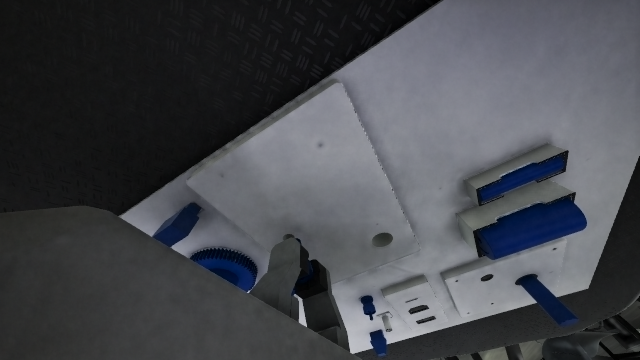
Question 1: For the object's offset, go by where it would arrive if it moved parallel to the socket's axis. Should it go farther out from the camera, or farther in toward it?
Farther out from the camera, 3.4 mm.
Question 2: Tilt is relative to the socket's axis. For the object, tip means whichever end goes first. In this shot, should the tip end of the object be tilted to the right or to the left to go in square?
It should be tilted to the right.
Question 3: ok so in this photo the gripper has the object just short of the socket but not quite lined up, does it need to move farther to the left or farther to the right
farther to the left
